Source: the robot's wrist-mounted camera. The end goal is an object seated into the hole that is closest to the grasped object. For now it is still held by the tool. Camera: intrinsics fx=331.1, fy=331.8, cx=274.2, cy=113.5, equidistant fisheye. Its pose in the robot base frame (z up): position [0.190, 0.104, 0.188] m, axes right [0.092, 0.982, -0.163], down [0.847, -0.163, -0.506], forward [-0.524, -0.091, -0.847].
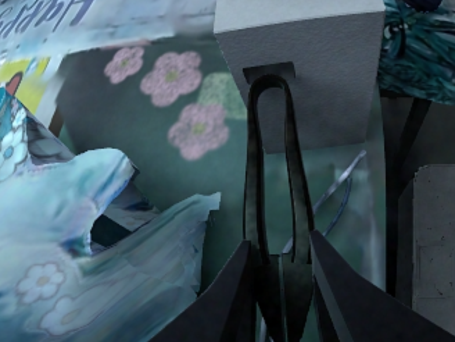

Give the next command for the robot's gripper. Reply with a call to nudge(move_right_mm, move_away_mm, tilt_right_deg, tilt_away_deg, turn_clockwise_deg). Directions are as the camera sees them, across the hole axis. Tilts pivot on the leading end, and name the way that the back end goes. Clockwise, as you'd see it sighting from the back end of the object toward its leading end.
nudge(0.2, -0.1, -1, -3, 4)
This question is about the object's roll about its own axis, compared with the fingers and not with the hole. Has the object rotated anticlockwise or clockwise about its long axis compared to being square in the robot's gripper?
anticlockwise
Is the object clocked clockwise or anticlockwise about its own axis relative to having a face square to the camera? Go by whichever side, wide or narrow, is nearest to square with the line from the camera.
anticlockwise
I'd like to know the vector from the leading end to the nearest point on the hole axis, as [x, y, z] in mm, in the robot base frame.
[0.0, 0.2, 0.1]
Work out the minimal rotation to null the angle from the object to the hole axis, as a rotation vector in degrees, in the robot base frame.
[0, -3, 0]
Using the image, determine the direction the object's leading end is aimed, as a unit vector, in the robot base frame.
[-1.00, 0.04, 0.05]
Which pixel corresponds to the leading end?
(269, 79)
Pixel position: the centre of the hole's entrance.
(269, 73)
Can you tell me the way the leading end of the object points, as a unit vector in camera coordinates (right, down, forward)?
[-0.06, -0.87, 0.48]
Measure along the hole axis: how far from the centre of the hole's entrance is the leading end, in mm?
3.0 mm
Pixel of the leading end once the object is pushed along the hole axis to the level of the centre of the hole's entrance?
(269, 73)
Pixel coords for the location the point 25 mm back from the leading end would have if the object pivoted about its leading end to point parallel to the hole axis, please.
(272, 133)
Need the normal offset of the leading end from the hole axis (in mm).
0.2
